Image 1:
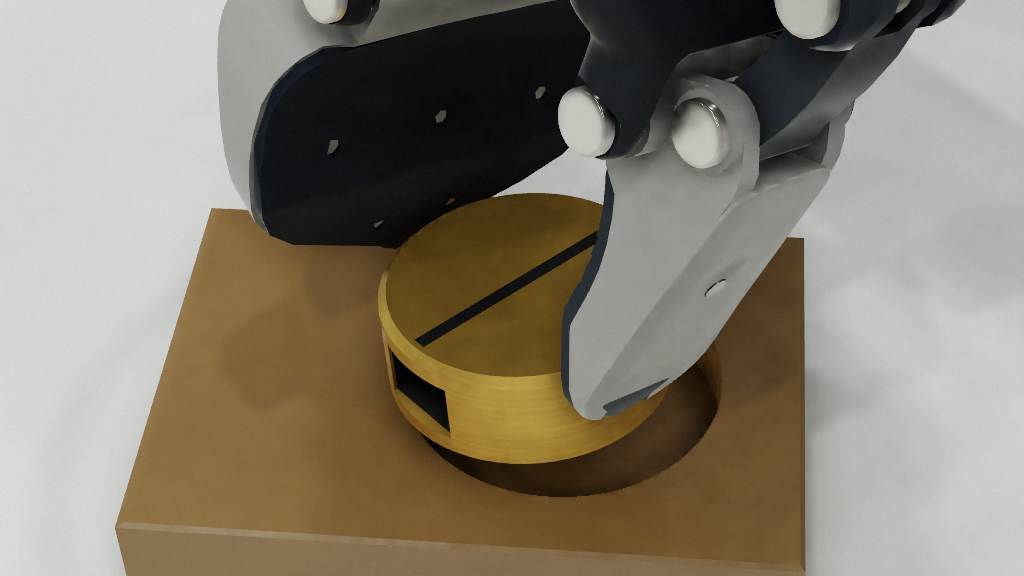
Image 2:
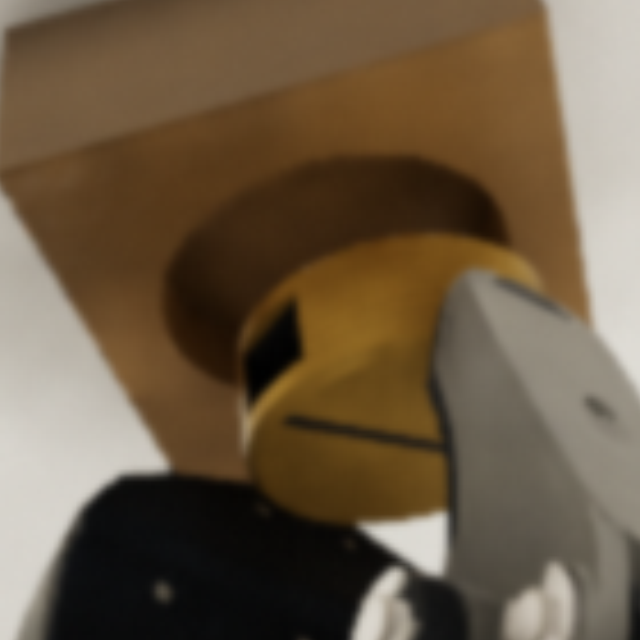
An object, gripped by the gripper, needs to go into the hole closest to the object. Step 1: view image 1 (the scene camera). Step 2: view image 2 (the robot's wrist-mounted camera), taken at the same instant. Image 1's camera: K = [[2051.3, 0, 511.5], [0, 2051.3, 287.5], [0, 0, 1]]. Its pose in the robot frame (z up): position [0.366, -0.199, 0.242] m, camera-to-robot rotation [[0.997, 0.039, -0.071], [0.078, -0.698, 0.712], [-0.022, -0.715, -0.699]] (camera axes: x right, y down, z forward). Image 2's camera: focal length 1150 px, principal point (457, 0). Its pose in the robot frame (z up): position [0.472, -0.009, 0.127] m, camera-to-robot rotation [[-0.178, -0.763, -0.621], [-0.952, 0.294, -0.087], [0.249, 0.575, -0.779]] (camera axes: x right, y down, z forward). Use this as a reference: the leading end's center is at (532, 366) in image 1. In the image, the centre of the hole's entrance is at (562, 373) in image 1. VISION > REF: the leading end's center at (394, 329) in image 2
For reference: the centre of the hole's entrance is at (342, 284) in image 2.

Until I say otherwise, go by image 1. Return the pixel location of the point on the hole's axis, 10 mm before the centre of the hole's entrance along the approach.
(562, 324)
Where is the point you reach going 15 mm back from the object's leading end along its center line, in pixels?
(524, 285)
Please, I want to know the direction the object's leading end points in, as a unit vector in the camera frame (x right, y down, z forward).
[0.07, 0.75, 0.66]
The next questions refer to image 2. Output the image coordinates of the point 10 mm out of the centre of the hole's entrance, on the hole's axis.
(356, 346)
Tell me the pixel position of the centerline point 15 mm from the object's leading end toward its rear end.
(415, 435)
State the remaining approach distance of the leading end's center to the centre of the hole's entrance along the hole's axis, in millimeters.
6.4 mm
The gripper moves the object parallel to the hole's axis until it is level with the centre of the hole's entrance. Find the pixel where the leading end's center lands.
(384, 290)
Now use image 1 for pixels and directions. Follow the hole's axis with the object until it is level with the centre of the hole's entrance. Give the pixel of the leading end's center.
(532, 397)
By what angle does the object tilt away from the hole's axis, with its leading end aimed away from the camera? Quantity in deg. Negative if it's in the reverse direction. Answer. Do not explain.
-3
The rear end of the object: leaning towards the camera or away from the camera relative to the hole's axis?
Away
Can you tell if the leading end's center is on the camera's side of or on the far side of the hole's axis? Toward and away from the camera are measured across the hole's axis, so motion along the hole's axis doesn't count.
Camera's side
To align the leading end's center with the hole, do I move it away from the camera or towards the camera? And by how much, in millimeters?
Away, 4.5 mm
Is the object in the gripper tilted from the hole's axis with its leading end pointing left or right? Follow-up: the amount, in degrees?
Right, 3°
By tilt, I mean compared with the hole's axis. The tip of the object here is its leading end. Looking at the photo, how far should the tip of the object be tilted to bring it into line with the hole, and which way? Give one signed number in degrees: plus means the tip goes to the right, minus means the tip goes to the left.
-3°
